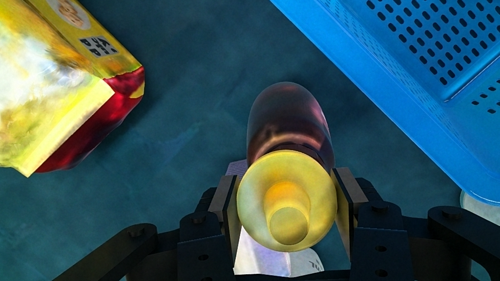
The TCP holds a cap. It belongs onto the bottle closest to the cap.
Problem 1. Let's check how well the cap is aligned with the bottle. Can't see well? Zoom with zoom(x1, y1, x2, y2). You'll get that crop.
zoom(180, 41, 420, 281)
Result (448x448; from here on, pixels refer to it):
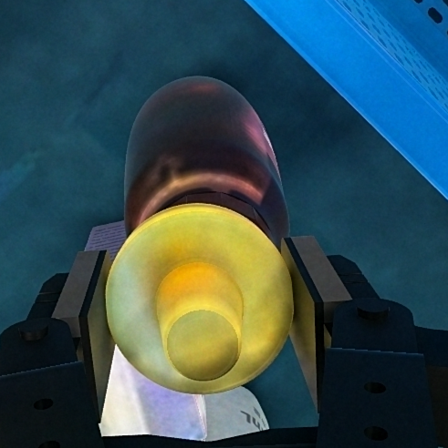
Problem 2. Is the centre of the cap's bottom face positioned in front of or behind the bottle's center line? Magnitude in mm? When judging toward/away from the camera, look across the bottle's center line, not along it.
In front, 2 mm
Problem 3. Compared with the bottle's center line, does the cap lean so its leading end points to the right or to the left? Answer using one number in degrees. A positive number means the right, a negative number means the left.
-1
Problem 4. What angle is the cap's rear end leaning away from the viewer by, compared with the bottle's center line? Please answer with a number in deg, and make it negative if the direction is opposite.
-14
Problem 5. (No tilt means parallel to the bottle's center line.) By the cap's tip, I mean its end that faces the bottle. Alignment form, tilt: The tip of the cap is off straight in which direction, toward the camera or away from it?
The tip is off straight by 14° away from the camera.
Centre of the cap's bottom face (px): (197, 288)
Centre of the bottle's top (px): (210, 268)
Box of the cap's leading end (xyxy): [111, 203, 284, 373]
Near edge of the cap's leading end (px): (191, 203)
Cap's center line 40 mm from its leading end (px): (201, 337)
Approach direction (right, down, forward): [0.07, -0.30, 0.95]
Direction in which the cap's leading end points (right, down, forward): [0.08, -0.06, 1.00]
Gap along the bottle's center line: 15 mm
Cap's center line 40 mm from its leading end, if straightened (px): (201, 389)
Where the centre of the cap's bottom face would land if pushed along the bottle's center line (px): (196, 262)
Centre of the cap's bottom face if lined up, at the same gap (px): (212, 295)
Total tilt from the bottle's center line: 14°
